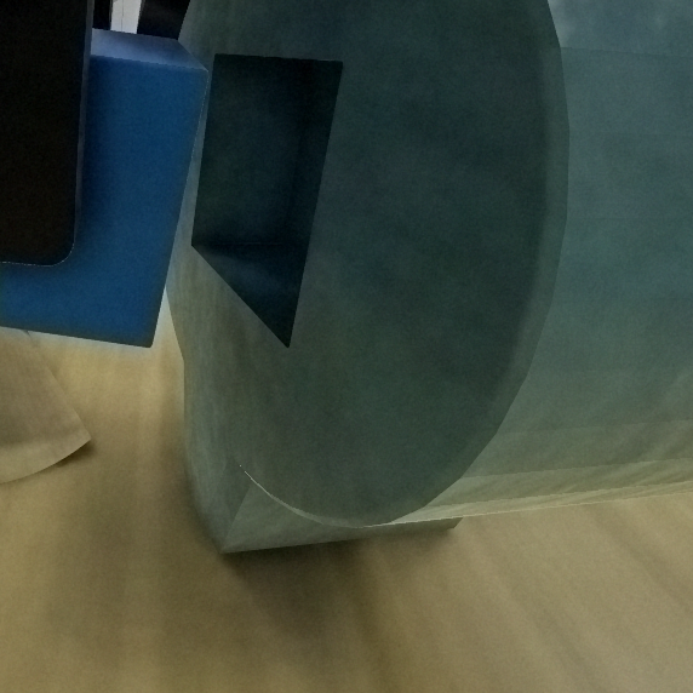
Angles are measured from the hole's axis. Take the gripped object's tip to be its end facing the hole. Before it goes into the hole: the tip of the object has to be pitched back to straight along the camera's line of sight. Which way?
Away from the lens
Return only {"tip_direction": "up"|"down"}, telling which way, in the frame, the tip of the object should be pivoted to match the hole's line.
{"tip_direction": "up"}
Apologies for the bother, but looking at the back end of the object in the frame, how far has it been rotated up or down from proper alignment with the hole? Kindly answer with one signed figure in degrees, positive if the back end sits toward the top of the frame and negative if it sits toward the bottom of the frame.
+7°
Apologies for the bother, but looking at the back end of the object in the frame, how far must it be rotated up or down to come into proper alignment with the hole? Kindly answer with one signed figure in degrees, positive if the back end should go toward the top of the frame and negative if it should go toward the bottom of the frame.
-7°
